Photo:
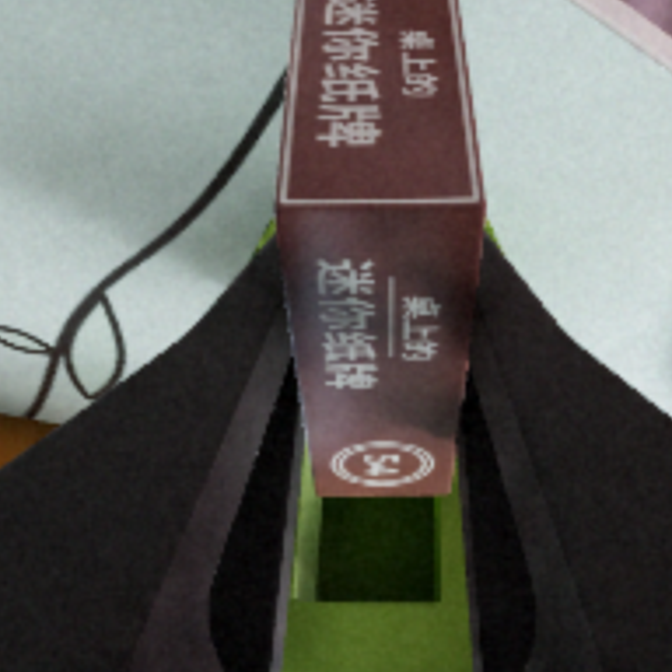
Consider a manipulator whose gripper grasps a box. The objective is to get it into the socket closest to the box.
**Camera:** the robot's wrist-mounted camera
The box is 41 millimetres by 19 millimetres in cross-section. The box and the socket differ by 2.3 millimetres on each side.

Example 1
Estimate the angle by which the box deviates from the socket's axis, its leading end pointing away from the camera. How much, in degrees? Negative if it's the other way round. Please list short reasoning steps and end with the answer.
Leading end at (381, 377)
50 mm back along its center line: (378, 141)
If it were straight, that would be at (370, 135)
The difference has a component of 7.2 px towards the camera
At about 5.94 px/mm, that's 7.2 / 5.94 = 1.2 mm
Its back end leans asin(1.2 / 50) = 1° that way, so its leading end points away from the camera
Answer: 1
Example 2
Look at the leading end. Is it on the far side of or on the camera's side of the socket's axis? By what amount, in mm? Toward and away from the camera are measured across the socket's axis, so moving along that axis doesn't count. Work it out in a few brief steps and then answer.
Leading end at (381, 377), socket at (370, 480)
Gap along the axis ≈ 26.1 mm
Pushed straight in, it lands at (384, 456)
Its miss has a component of 24.1 px away from the camera
Scale that way ≈ 4.98 px/mm
Offset = 24.1 / 4.98 = 4.8 mm
Answer: 4.8 mm to the far side
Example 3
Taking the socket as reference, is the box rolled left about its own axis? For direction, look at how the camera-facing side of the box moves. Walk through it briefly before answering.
Across its leading end, its midline runs from (318, 377) to (443, 375)
Matched to the socket, that would run from (318, 375) to (443, 377)
So it's rolled about 2° right
Answer: no
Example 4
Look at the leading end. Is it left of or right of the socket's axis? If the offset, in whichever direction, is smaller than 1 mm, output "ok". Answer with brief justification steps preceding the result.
Leading end at (381, 377), socket at (370, 480)
Gap along the axis ≈ 26.1 mm
Pushed straight in, it lands at (384, 456)
Its miss has a component of 15.6 px right
Scale that way ≈ 5.81 px/mm
Offset = 15.6 / 5.81 = 2.7 mm
Answer: right
